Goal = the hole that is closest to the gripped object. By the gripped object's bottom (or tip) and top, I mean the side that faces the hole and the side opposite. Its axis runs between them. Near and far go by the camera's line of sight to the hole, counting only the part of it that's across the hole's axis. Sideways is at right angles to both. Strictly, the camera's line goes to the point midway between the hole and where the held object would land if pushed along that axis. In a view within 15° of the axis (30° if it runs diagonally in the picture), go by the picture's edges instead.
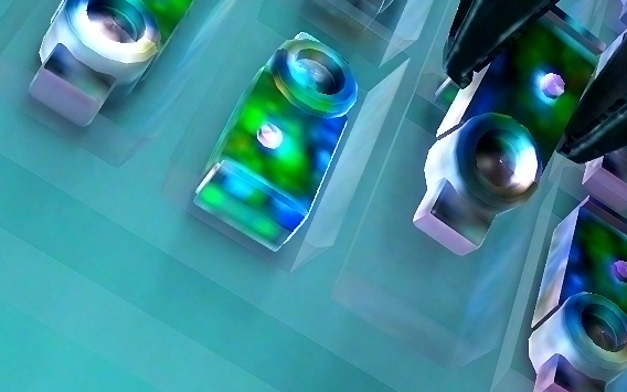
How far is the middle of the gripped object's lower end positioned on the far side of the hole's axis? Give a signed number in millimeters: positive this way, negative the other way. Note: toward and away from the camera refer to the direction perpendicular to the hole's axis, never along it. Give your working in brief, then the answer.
Bottom at (488, 136), hole at (457, 203)
Gap along the axis ≈ 10.4 mm
Pushed straight in, it lands at (445, 183)
Its miss has a component of 6.2 px away from the camera
Scale that way ≈ 4.93 px/mm
Offset = 6.2 / 4.93 = 1.3 mm
Final answer: +1.3

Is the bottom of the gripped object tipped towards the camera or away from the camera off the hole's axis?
away

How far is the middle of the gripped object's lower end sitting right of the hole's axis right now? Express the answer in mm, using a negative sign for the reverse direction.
-2.9

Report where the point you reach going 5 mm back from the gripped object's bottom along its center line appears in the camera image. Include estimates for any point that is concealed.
(508, 125)

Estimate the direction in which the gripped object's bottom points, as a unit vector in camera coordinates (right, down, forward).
[-0.48, 0.22, 0.85]
